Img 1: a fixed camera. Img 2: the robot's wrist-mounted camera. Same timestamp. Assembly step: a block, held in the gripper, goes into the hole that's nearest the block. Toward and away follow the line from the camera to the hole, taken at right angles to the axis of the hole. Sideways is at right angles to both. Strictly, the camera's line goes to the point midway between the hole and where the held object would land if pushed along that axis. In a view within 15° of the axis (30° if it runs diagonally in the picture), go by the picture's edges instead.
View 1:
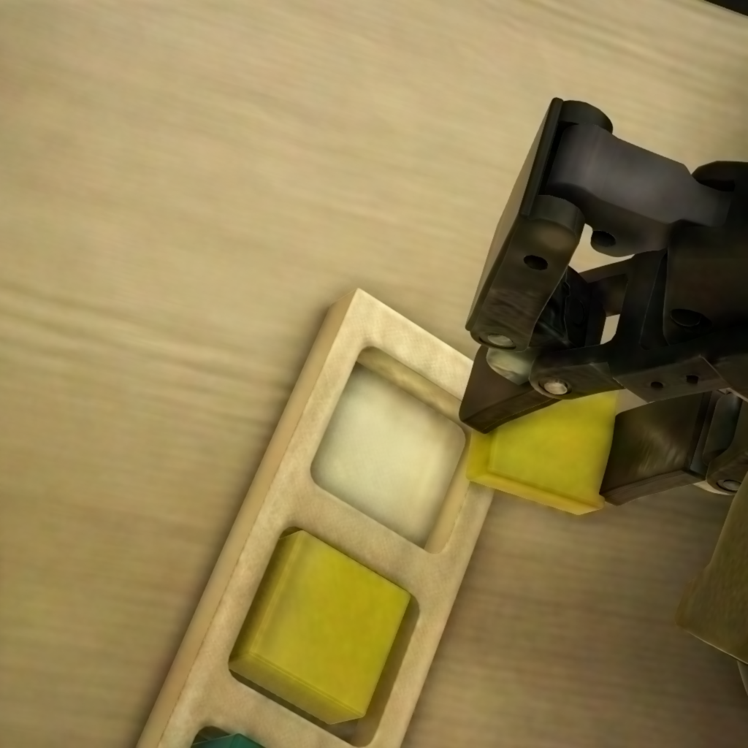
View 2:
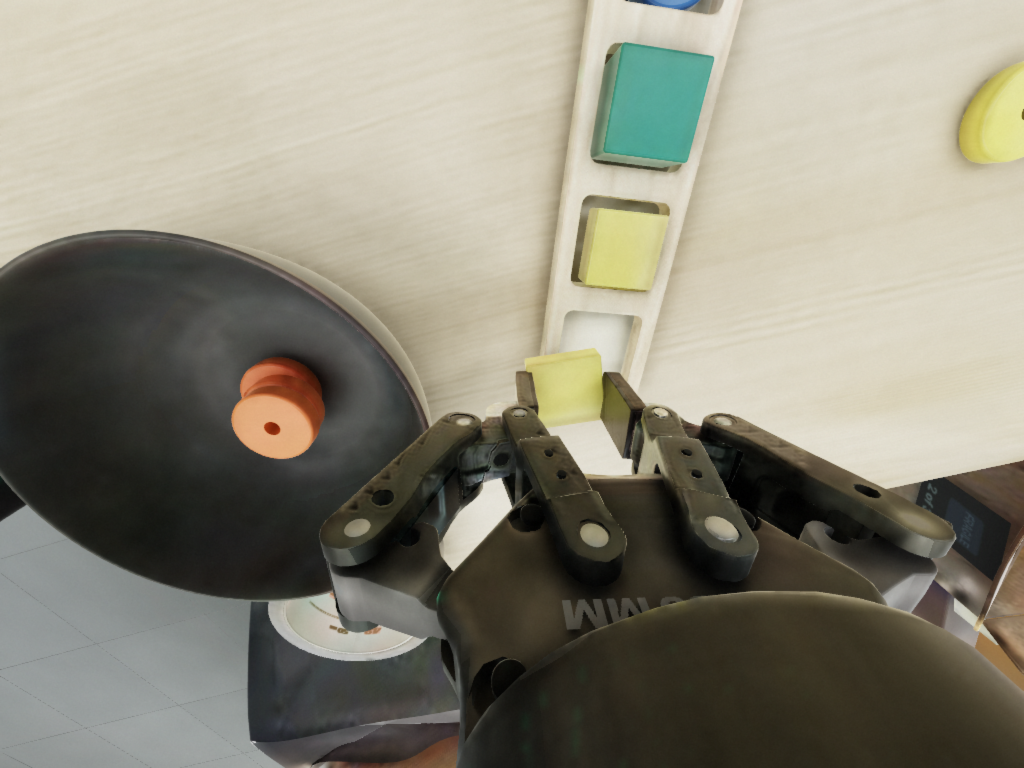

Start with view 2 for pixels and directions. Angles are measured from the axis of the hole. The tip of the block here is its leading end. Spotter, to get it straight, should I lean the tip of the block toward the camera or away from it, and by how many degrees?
Toward the camera, 2°
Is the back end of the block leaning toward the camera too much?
Yes
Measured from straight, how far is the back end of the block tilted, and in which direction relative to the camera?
2°, toward the camera
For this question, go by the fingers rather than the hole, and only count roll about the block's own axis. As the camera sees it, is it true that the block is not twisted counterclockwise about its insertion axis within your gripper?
No
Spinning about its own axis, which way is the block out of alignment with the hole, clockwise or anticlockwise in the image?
It's out anticlockwise.
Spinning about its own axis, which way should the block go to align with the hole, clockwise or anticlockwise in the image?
It should go clockwise.
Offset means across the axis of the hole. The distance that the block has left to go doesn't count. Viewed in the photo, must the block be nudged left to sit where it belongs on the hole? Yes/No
No
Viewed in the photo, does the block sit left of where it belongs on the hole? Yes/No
Yes
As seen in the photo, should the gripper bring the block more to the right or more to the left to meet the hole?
It should bring it more to the right.
